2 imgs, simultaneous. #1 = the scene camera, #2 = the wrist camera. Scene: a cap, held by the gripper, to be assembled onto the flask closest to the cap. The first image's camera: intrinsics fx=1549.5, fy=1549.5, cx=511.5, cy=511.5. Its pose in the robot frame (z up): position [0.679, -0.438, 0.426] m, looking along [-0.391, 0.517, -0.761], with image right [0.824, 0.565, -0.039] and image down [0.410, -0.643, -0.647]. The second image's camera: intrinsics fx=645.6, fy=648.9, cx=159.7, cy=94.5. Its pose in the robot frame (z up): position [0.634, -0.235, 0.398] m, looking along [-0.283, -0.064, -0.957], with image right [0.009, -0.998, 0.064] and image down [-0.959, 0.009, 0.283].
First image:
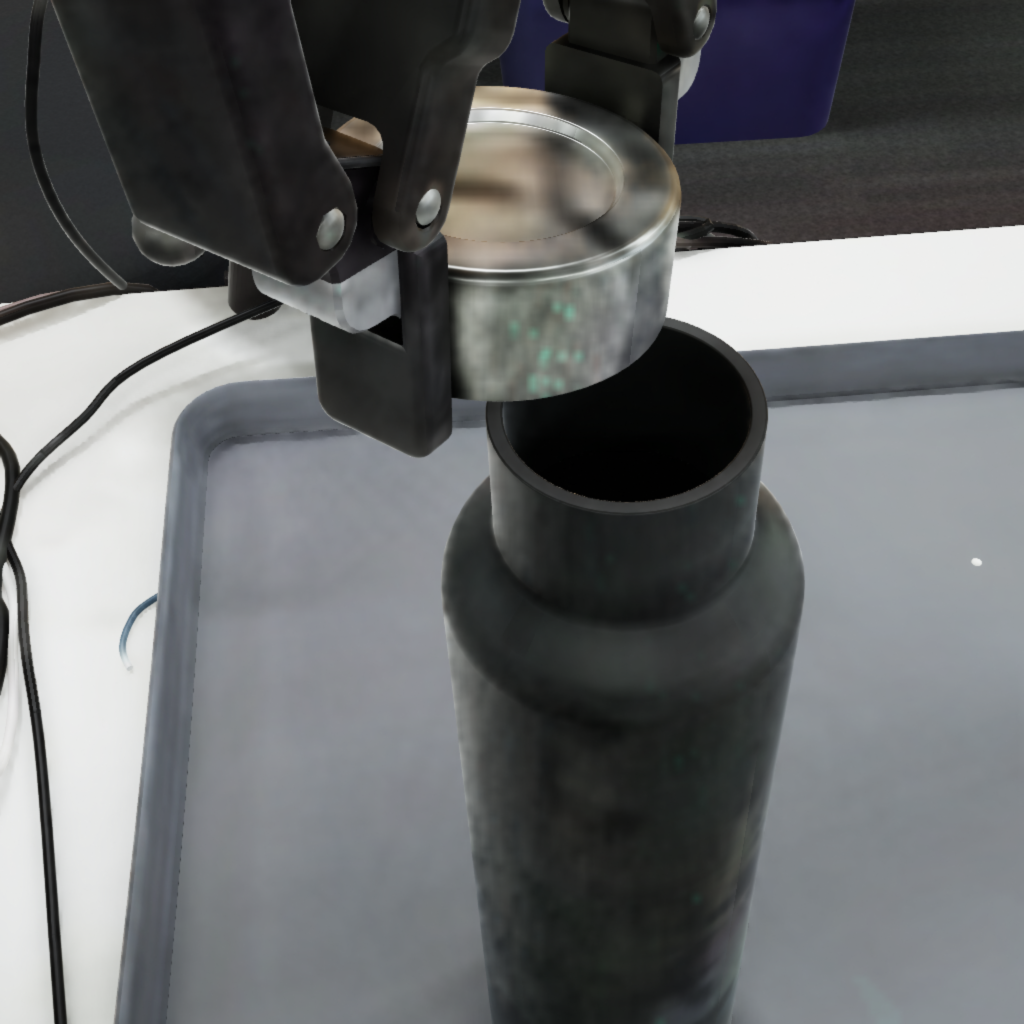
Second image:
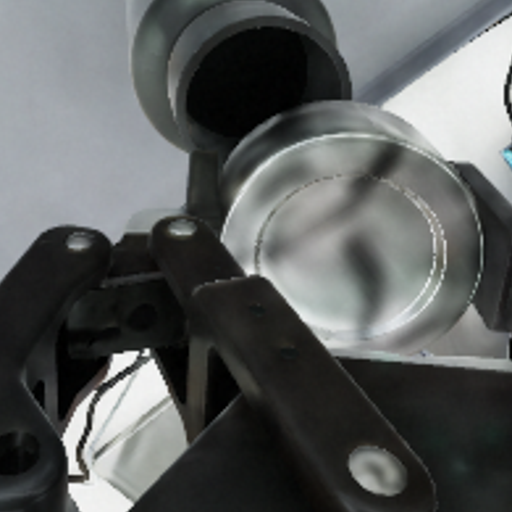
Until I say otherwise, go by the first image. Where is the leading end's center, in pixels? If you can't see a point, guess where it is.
(491, 293)
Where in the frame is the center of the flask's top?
(626, 407)
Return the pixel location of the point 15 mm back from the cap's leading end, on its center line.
(494, 214)
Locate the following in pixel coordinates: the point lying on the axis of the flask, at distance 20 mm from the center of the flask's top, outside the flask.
(628, 322)
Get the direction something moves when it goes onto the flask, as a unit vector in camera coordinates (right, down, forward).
[0.04, 0.65, 0.76]
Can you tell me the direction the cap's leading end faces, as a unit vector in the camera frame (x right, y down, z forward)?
[-0.04, 0.73, 0.68]
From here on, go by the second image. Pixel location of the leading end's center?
(329, 211)
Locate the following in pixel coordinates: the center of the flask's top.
(264, 105)
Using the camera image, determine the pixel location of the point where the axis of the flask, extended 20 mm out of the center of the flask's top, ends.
(282, 130)
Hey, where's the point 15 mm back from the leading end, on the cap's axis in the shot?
(341, 242)
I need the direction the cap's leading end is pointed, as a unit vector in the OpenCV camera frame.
[0.08, -0.29, 0.96]
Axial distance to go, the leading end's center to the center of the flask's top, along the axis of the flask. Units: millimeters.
25.9 mm
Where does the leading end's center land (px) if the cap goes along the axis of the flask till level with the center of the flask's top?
(301, 169)
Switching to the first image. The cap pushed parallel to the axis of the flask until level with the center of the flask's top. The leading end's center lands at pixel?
(498, 405)
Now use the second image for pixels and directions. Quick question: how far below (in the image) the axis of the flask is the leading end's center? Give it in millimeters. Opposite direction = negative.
+19.2
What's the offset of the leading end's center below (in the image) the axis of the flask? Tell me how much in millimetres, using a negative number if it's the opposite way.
+19.2
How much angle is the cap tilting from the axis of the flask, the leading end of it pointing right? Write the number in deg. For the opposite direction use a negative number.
+8.2
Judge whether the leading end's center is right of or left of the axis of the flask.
Right
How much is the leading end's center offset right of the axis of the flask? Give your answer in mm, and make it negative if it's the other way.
+11.3
